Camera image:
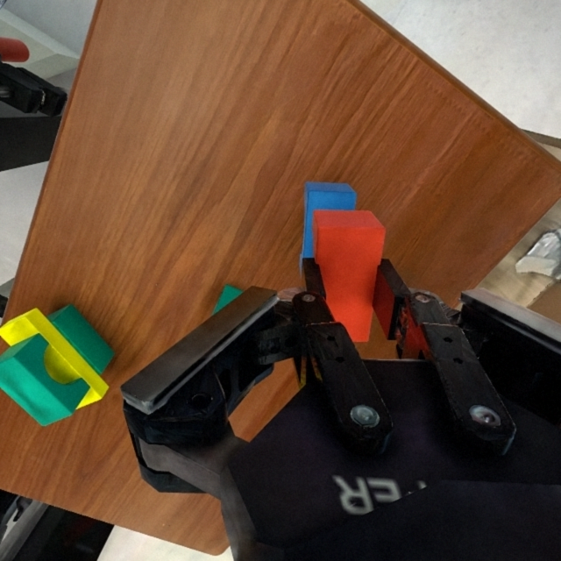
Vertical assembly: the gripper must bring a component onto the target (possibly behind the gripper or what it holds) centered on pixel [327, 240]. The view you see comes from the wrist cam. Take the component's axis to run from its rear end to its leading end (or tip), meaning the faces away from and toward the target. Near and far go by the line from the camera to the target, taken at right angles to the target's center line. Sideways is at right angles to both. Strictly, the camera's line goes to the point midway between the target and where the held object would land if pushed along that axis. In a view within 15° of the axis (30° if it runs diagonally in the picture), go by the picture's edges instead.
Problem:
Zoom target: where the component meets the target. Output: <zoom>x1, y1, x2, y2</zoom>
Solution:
<zoom>190, 140, 420, 370</zoom>
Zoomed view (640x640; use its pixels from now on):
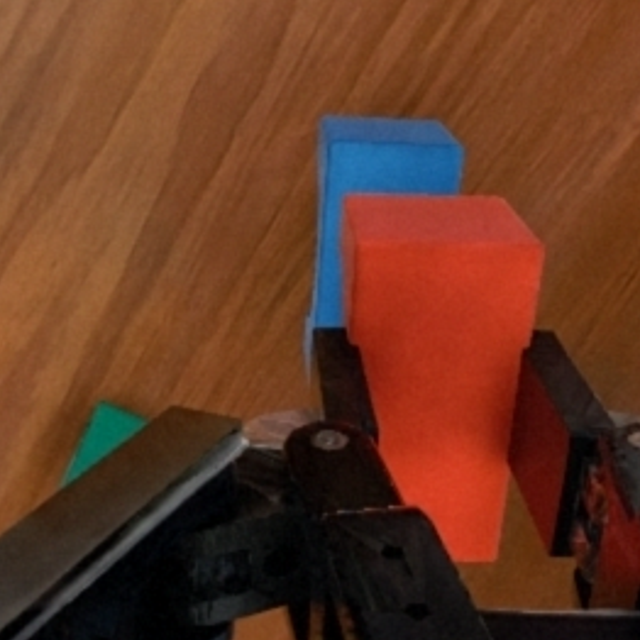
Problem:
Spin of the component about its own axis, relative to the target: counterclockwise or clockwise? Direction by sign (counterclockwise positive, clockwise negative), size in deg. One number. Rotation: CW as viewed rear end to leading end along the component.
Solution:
1.1
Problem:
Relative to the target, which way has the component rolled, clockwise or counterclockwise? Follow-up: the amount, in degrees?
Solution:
Counterclockwise, 1.1 degrees
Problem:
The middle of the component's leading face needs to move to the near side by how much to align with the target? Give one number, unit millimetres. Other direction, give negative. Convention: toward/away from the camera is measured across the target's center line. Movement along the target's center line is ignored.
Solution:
2.6
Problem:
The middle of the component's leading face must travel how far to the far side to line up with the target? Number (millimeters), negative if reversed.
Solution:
-2.6
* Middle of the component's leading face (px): (408,345)
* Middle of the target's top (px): (383,280)
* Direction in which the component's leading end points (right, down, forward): [0.01, -0.44, 0.90]
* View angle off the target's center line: 21.0 degrees
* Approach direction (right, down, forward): [0.00, -0.44, 0.90]
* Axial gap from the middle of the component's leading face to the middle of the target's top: 31.0 mm
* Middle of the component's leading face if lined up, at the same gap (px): (403,334)
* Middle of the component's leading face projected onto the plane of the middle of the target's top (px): (387,290)
